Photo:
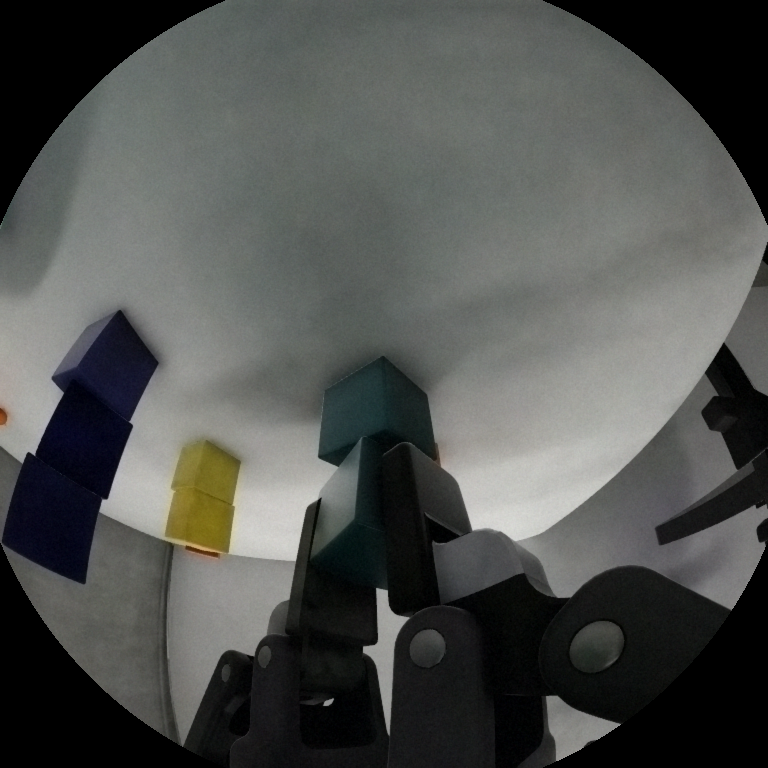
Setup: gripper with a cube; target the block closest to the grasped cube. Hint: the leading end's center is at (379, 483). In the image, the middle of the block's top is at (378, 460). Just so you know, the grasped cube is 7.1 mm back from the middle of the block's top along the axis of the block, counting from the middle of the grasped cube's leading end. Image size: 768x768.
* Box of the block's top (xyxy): [315, 428, 439, 482]
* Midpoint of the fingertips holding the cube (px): (379, 493)
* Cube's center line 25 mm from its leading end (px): (379, 563)
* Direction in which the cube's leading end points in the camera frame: [-0.01, -0.45, 0.89]
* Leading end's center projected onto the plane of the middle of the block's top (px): (378, 460)
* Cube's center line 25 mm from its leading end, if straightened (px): (383, 573)
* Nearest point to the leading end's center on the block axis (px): (379, 483)
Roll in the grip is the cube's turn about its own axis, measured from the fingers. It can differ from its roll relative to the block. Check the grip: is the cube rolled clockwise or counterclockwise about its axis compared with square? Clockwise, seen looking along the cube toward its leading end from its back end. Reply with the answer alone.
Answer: Counterclockwise
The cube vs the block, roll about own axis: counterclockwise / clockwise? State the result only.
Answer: Counterclockwise
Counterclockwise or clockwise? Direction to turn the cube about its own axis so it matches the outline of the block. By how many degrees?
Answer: Clockwise, 18.3°
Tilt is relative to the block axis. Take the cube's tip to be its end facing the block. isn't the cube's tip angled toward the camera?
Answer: no
